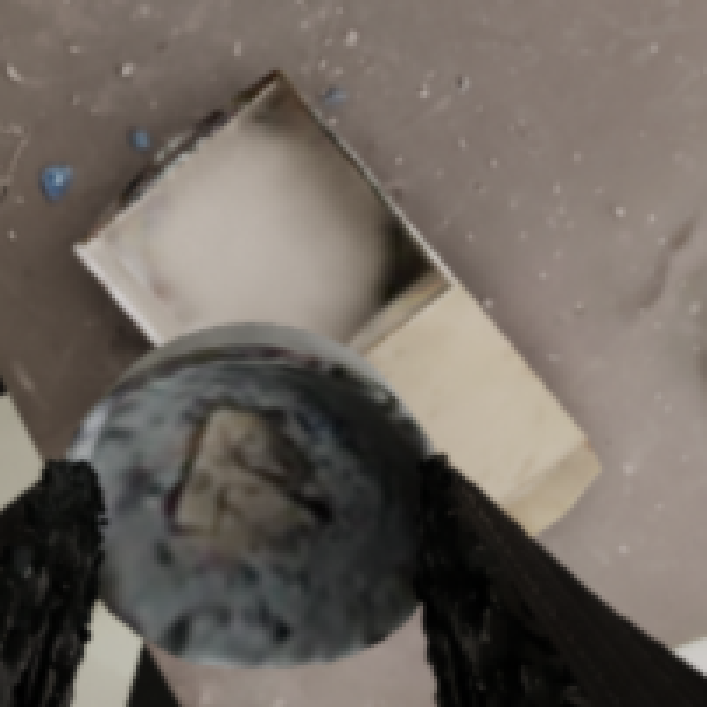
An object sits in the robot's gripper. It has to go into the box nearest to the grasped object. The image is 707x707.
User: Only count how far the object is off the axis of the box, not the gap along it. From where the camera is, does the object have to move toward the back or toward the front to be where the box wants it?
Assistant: front
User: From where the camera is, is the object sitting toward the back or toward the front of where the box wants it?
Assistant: back
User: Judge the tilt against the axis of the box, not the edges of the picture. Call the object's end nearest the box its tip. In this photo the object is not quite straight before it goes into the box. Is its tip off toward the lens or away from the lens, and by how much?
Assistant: Toward the lens, 4°
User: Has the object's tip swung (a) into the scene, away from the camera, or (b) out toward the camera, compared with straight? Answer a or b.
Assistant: b
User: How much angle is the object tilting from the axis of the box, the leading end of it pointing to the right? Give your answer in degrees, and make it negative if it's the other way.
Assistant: -1
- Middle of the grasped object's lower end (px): (255, 469)
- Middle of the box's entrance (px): (266, 268)
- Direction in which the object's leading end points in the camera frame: [0.01, -0.27, 0.96]
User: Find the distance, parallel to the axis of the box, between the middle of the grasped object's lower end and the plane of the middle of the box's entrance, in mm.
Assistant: Hard to tell when looking along the axis: about 24 to 38 mm. A look from the side would settle it.
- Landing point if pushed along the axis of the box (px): (261, 384)
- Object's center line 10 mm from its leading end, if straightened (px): (252, 505)
